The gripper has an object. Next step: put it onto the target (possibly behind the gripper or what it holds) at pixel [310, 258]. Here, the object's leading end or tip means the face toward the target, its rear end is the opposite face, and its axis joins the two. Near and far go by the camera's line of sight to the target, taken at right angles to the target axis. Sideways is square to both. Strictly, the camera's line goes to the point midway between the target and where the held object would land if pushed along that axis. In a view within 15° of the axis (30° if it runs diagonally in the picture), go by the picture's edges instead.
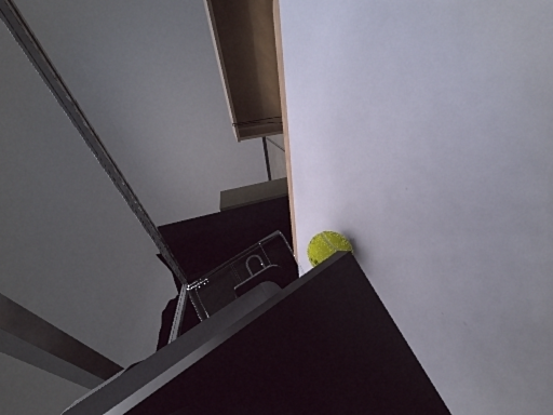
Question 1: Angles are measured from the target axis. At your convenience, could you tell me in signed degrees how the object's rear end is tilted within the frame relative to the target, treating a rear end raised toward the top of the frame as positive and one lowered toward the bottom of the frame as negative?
-15°
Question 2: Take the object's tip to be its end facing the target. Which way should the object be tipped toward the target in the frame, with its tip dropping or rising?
dropping
